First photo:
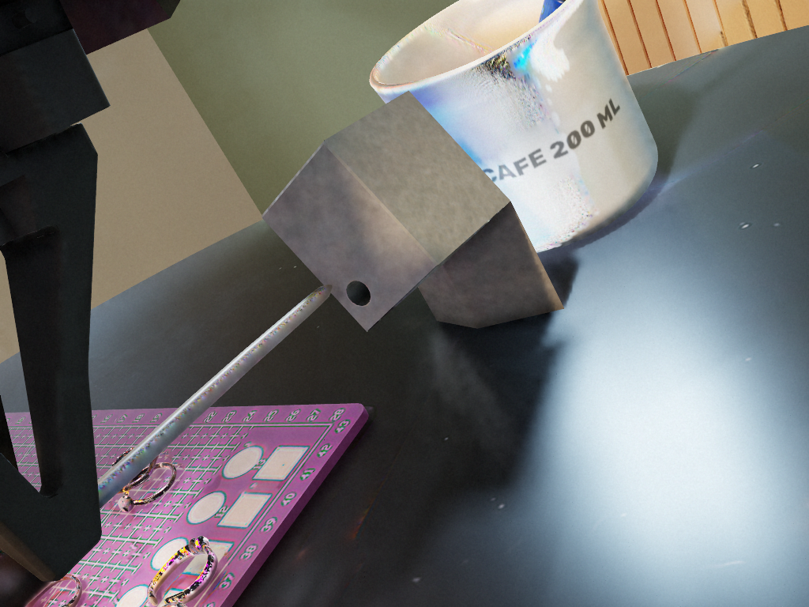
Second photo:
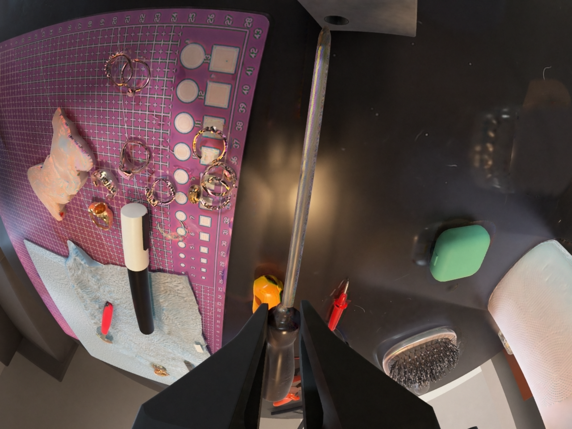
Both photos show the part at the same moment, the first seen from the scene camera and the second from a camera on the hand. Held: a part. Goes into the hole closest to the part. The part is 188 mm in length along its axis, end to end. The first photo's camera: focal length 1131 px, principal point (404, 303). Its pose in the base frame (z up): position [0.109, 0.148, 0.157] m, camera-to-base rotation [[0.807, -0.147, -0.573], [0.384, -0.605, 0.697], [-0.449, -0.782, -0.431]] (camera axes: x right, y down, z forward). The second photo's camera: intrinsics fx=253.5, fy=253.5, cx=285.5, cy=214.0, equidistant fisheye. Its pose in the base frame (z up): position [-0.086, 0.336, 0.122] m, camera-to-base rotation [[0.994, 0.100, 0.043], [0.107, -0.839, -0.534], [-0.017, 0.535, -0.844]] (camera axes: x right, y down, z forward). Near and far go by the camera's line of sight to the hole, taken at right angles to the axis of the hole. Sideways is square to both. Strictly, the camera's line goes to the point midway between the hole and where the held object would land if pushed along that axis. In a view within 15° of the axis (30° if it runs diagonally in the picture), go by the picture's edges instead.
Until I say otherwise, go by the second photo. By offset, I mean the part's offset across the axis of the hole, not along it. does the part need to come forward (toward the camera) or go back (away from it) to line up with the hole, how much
back, 5.5 mm
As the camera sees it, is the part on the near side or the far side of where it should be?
the near side
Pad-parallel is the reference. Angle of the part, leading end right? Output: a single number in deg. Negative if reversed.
6
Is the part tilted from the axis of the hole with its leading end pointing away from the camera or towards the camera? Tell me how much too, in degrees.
2 degrees towards
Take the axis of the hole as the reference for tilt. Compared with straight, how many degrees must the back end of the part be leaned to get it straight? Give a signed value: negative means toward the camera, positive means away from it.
-2°
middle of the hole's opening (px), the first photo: (358, 293)
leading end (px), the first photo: (331, 285)
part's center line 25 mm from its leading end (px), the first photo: (278, 331)
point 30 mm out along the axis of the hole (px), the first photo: (297, 343)
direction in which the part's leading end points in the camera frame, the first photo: [0.48, -0.46, 0.75]
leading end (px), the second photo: (326, 25)
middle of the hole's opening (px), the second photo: (336, 20)
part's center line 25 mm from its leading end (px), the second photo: (315, 100)
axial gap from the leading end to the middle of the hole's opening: 4.8 mm
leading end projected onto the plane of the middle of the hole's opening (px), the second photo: (327, 12)
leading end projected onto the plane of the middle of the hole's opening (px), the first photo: (340, 278)
